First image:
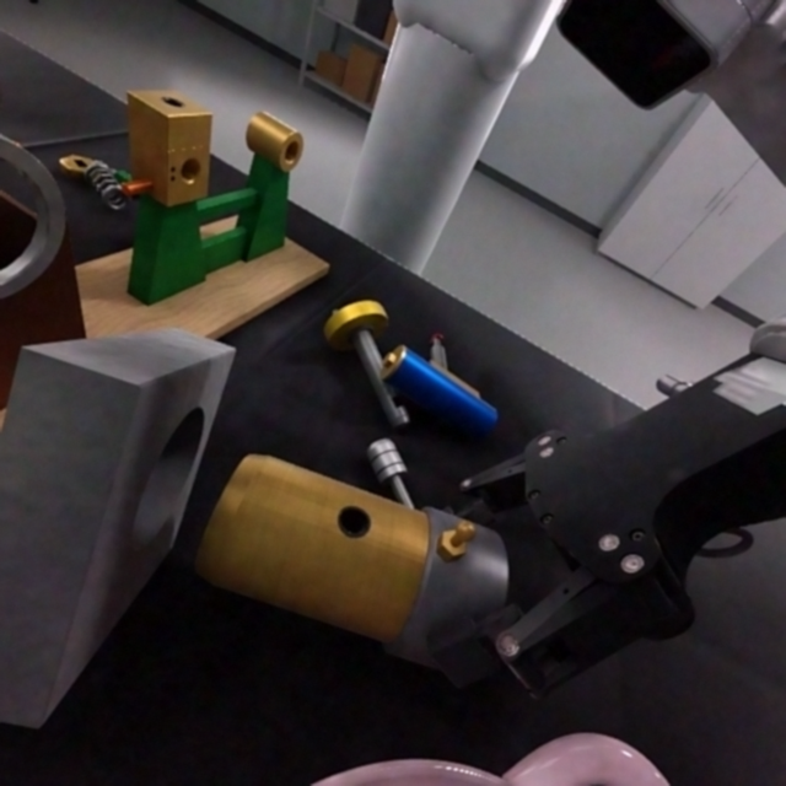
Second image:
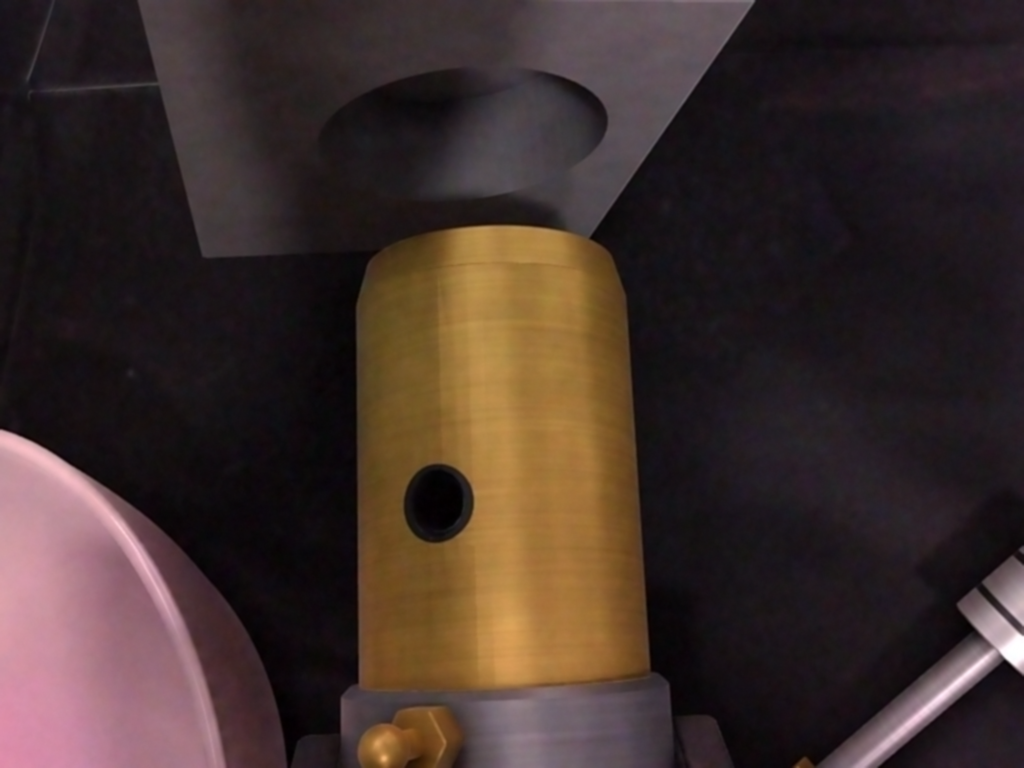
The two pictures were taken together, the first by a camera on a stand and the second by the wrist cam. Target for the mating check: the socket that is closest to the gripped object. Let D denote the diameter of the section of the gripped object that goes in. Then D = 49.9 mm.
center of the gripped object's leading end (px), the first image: (225, 510)
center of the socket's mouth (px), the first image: (172, 475)
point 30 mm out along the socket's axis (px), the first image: (253, 499)
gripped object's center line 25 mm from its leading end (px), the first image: (287, 532)
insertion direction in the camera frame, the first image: [-0.93, -0.33, -0.16]
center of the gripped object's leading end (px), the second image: (490, 269)
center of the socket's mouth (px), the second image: (463, 142)
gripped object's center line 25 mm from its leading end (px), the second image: (495, 399)
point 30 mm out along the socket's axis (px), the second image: (481, 298)
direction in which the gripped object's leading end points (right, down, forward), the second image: [-0.04, -0.98, 0.22]
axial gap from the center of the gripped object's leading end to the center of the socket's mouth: 21.2 mm
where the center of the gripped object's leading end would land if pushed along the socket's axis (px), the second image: (477, 165)
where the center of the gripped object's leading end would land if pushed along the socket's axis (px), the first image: (169, 494)
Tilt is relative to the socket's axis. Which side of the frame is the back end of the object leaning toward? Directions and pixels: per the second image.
Left
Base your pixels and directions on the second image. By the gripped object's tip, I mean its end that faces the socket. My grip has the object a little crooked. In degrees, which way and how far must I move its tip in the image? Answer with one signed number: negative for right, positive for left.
4.5°
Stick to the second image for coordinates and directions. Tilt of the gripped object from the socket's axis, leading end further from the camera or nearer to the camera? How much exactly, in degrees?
0.1 degrees nearer
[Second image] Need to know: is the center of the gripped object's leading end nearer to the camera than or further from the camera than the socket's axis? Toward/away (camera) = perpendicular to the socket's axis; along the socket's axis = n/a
further
